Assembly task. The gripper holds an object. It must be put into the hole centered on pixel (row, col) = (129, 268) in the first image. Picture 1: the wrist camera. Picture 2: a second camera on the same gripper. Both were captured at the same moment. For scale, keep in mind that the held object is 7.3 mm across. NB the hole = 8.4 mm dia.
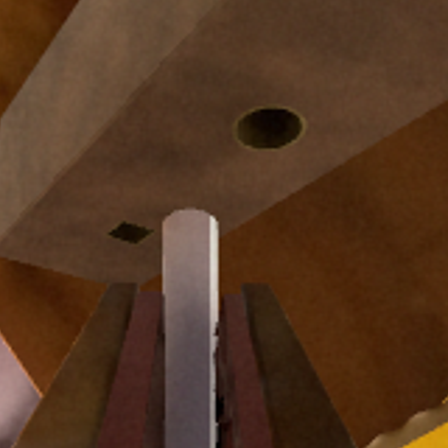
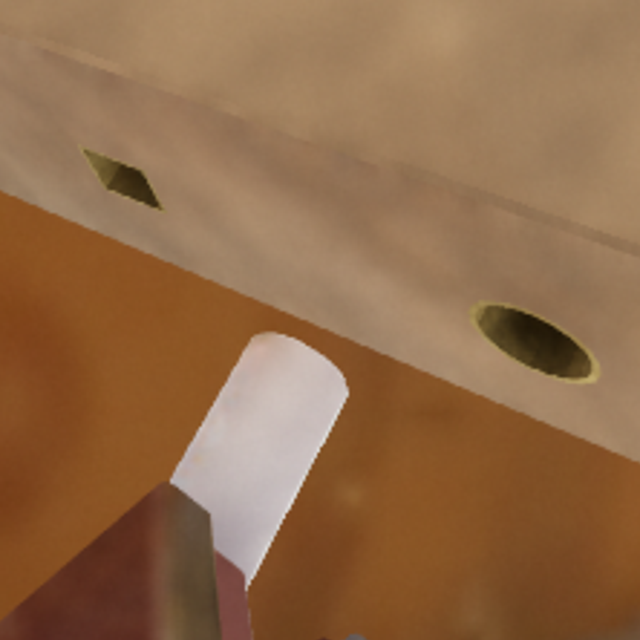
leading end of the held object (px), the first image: (190, 220)
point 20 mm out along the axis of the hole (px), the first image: (273, 275)
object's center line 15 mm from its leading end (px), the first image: (189, 325)
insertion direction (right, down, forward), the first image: [0.01, -0.96, 0.27]
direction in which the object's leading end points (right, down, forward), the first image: [0.01, -0.96, 0.27]
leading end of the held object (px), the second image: (302, 360)
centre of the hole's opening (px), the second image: (532, 342)
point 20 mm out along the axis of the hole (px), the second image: (401, 634)
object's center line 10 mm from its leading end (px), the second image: (226, 499)
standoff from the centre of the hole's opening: 8.4 mm
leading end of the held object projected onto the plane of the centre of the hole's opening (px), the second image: (360, 254)
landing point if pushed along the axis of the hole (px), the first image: (190, 166)
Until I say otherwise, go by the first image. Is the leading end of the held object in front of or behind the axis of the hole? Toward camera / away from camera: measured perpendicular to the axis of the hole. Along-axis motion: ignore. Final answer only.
behind
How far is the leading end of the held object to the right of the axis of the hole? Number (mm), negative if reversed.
-10.5
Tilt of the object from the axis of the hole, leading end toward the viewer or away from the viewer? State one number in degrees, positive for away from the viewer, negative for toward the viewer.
0
